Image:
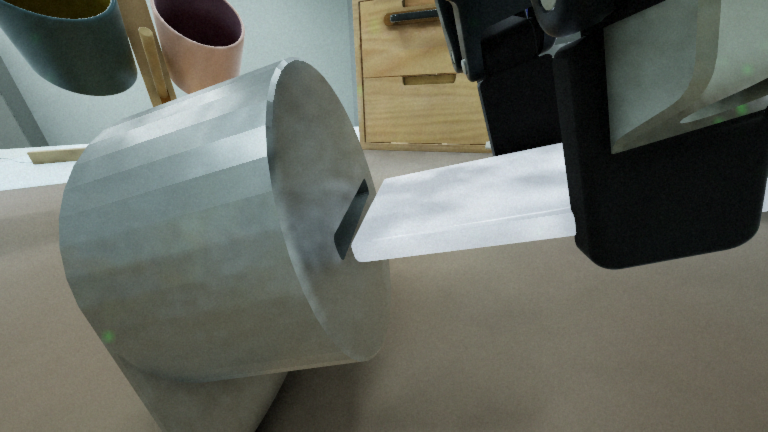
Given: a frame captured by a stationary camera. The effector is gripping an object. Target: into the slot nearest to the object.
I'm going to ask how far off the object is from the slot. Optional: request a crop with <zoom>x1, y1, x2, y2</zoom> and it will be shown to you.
<zoom>320, 120, 590, 390</zoom>
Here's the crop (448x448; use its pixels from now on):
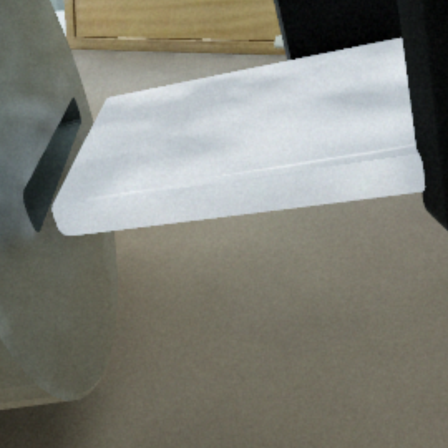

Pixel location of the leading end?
(87, 149)

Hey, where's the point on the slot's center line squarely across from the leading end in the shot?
(84, 140)

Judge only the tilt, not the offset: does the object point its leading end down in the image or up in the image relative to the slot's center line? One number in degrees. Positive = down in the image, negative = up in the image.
-3

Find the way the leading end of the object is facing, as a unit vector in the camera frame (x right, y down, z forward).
[-0.96, 0.16, 0.23]

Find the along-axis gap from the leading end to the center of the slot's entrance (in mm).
4.8

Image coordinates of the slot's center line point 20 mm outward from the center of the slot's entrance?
(161, 121)

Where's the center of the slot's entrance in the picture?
(61, 146)

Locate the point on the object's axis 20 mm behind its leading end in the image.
(190, 131)

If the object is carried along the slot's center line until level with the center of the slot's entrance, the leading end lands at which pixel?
(63, 155)

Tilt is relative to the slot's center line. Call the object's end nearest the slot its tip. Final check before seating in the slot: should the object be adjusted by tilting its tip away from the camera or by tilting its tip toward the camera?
It should be adjusted by tilting its tip 4° toward the camera.

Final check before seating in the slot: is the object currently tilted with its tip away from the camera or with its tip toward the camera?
It is tilted with its tip 4° away from the camera.

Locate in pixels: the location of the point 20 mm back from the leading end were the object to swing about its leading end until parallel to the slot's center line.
(189, 125)
